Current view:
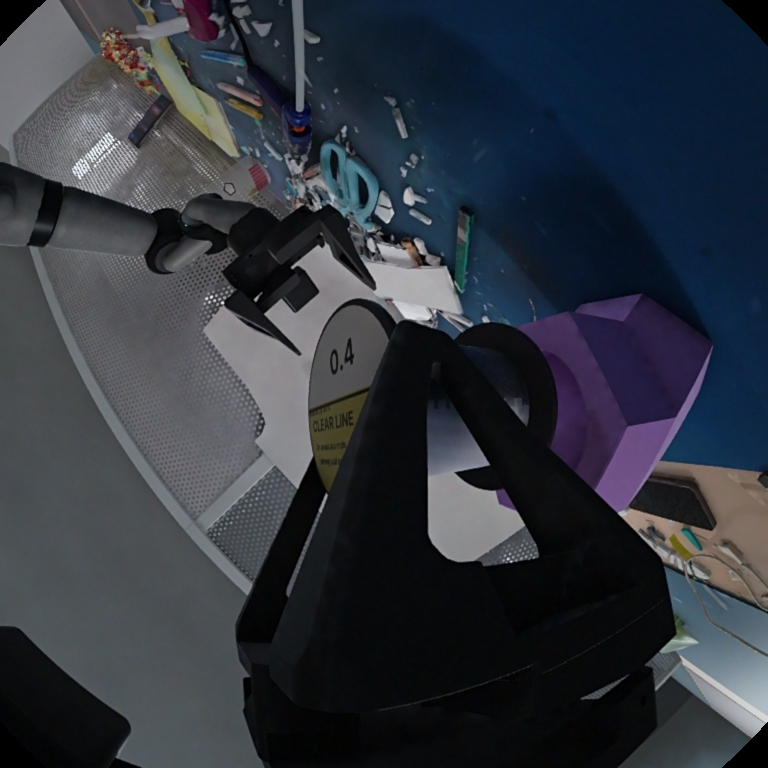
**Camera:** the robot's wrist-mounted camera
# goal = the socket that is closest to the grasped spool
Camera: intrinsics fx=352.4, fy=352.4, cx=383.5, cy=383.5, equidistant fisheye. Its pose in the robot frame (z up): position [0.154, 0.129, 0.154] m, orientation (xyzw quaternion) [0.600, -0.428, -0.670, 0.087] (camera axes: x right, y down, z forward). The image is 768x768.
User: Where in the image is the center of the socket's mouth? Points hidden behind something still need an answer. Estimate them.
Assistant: (532, 421)

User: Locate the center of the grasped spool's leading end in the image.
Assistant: (487, 406)

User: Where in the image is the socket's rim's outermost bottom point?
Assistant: (533, 493)

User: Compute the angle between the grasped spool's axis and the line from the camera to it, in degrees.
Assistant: 42°

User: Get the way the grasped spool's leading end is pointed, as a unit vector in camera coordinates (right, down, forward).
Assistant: [0.86, 0.02, 0.52]

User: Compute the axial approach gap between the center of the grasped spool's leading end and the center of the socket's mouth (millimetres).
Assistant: 38.3 mm

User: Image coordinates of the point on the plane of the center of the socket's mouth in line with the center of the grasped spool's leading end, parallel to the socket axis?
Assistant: (553, 403)

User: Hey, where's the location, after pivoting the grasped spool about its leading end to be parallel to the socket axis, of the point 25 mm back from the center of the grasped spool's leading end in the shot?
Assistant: (432, 409)

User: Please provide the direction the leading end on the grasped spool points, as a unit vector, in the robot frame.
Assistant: [-0.69, -0.31, -0.66]

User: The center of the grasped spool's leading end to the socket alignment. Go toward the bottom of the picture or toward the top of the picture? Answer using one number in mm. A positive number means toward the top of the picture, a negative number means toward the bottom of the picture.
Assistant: -8.3

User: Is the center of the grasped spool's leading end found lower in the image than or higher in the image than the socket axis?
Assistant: Higher

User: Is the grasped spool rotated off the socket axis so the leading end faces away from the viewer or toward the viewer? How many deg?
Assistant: Away, 14°

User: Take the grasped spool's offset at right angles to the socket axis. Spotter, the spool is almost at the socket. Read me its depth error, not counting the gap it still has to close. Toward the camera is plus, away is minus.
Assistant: +16.3 mm

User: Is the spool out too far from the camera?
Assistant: No

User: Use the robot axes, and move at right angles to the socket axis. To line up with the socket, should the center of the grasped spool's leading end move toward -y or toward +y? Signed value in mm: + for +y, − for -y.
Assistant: 3.4

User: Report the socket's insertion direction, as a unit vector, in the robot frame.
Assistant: [-0.51, -0.46, -0.73]
